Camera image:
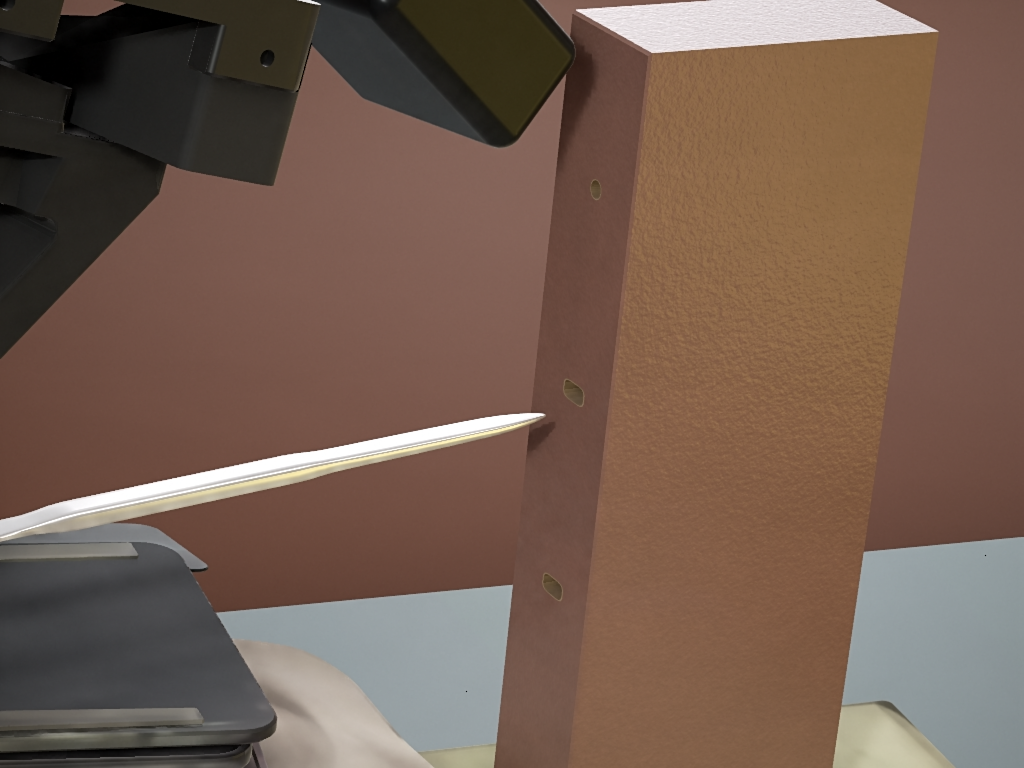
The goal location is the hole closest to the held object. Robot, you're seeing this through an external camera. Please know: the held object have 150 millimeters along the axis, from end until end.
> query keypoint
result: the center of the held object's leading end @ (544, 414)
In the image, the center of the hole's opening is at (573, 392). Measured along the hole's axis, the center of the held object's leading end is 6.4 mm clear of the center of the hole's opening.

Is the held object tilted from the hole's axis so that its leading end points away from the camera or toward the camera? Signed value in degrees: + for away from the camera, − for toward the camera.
7
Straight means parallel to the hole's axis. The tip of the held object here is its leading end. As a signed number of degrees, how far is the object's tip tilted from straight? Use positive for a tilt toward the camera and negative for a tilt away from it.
-7°
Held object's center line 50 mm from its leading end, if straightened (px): (289, 448)
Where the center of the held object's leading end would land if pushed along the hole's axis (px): (575, 410)
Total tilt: 8 degrees
